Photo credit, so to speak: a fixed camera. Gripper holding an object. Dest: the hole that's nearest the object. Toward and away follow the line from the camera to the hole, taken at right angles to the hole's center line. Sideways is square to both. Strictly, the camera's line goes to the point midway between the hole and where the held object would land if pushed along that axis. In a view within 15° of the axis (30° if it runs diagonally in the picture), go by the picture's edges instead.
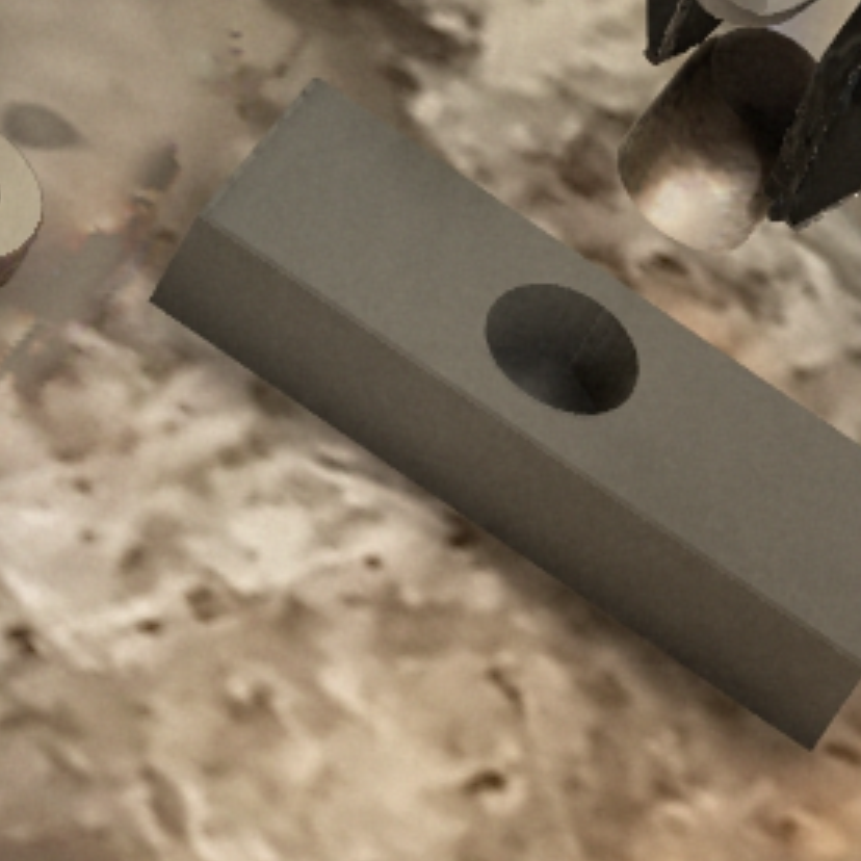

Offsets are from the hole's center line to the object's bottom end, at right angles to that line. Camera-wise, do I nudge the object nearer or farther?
farther

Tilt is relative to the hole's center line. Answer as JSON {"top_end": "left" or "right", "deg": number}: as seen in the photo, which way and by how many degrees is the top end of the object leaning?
{"top_end": "right", "deg": 6}

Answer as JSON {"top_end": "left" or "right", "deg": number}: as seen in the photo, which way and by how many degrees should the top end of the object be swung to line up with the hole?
{"top_end": "left", "deg": 6}

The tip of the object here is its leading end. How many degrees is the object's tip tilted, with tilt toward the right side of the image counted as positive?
-6°
